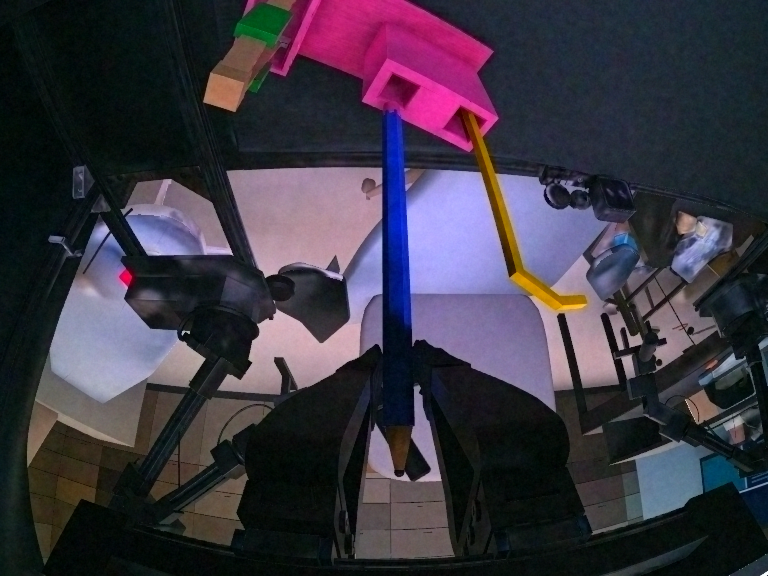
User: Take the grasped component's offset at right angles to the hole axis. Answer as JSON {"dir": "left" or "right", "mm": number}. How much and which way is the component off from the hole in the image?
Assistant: {"dir": "left", "mm": 5}
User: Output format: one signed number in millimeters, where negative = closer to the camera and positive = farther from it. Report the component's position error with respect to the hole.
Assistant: 7
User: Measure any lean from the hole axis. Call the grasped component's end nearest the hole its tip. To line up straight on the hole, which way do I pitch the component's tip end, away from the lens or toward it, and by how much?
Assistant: Away from the lens, 5.0°
